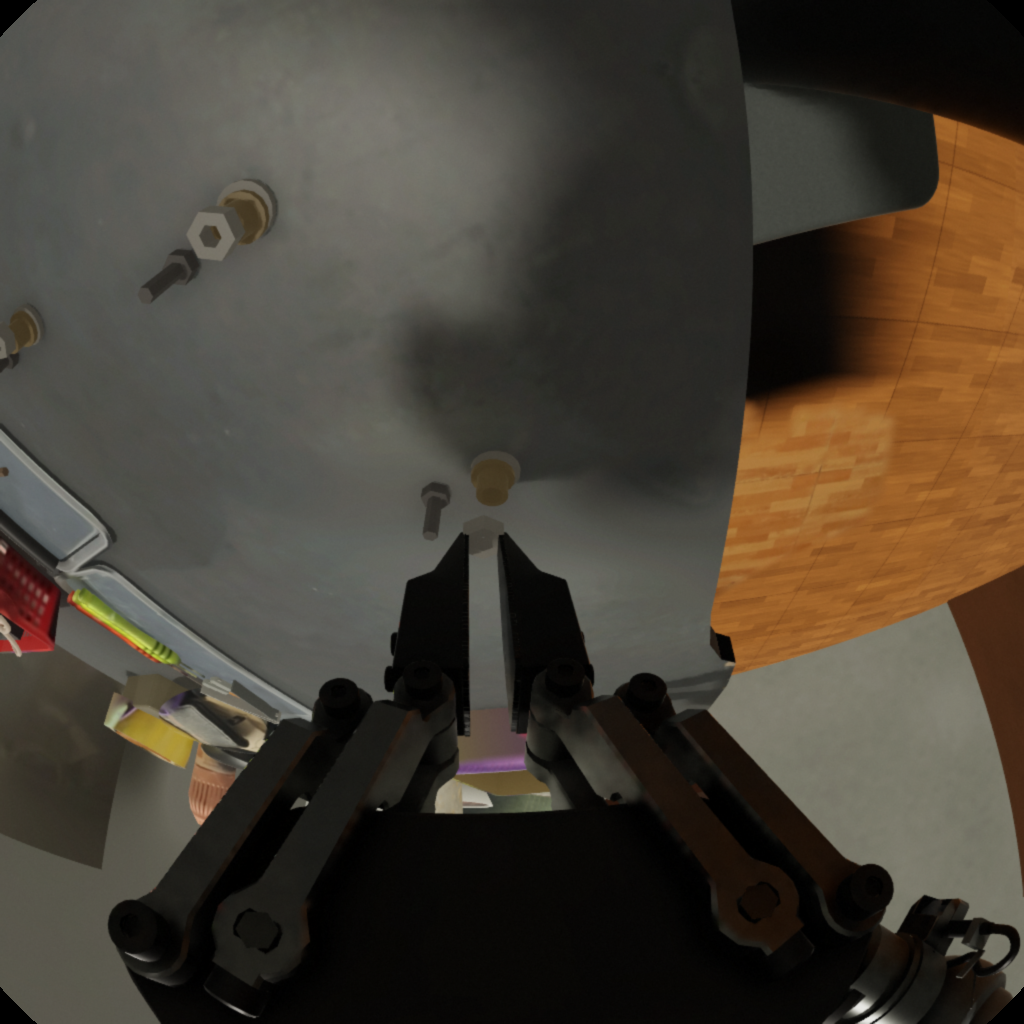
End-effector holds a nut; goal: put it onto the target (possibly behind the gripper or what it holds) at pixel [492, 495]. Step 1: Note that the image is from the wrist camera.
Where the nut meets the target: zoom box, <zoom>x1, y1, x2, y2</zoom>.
<zoom>410, 460, 530, 580</zoom>
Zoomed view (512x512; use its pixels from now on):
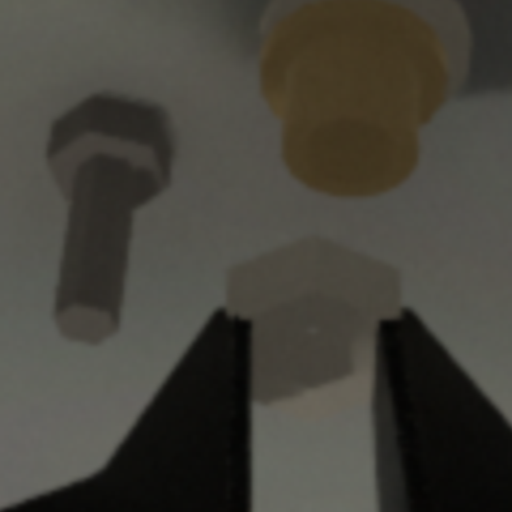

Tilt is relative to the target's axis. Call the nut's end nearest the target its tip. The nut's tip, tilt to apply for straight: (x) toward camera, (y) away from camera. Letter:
x

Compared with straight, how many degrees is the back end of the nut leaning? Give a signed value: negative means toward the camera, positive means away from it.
-4°

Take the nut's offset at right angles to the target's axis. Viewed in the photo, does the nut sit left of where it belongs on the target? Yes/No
Yes

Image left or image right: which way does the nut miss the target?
Image left

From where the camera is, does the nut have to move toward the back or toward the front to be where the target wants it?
back

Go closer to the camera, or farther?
Farther.
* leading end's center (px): [312, 302]
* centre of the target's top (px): [350, 152]
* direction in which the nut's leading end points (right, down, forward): [-0.06, -0.71, 0.70]
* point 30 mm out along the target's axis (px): [336, 505]
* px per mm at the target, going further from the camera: 9.4
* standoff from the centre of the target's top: 15.2 mm
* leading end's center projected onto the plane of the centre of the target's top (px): [321, 135]
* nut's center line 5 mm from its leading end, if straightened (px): [308, 362]
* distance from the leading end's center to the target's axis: 2.7 mm
